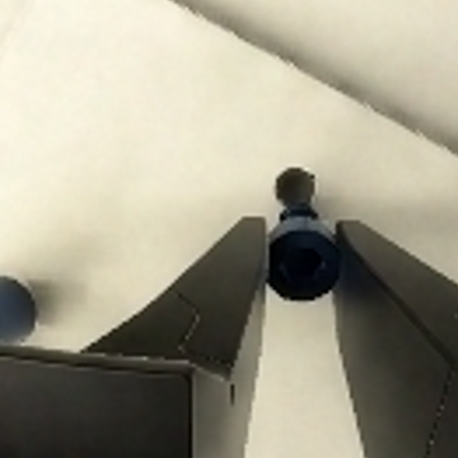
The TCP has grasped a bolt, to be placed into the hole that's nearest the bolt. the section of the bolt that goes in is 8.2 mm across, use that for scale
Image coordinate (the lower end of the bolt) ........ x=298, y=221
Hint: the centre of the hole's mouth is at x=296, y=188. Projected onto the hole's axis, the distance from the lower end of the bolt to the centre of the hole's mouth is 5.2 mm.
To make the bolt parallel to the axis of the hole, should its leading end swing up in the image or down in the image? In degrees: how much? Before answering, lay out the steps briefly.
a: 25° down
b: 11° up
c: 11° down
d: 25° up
Leading end at x=298, y=221
20 mm back along its center line: x=300, y=251
If it were straight, that would be at x=299, y=230
The difference has a component of 21.1 px down in the image
At about 5.71 px/mm, that's 21.1 / 5.71 = 3.7 mm
Its tail end leans asin(3.7 / 20) = 11° that way, so its leading end points up in the image
Final answer: c
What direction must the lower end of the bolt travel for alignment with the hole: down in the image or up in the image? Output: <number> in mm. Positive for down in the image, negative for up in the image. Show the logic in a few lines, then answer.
Leading end at x=298, y=221, hole at x=296, y=188
Gap along the axis ≈ 5.2 mm
Pushed straight in, it lands at x=298, y=219
Its miss has a component of 31.0 px down in the image
Scale that way ≈ 4.71 px/mm
Offset = 31.0 / 4.71 = 6.6 mm
Final answer: -6.6
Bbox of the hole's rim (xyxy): [274, 167, 317, 209]
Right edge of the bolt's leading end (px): x=319, y=221
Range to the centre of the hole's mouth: 13.6 cm
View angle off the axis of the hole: 2°
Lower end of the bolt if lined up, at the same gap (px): x=296, y=189
